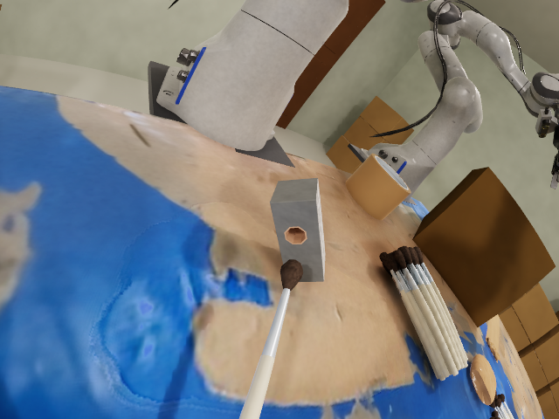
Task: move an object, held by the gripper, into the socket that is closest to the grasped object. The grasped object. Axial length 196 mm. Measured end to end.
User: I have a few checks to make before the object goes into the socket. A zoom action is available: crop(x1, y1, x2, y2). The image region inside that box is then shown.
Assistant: crop(220, 180, 360, 320)
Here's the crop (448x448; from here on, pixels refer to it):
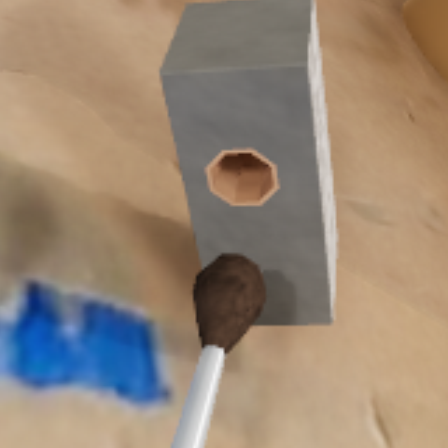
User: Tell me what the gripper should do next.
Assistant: Swing the object's rear end 3° right and 4° to the near side, pivoting on its leading end. Shift the object 2.1 mm left and 3.8 mm to the far side. Then slide it straight in.
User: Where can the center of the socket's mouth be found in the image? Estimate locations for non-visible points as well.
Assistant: (242,178)
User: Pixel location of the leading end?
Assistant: (237,264)
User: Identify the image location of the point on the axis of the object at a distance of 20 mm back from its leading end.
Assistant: (213,353)
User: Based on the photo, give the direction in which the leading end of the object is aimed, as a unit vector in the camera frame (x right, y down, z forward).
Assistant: [0.23, -0.57, 0.79]
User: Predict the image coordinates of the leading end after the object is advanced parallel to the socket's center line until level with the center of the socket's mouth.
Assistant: (254,165)
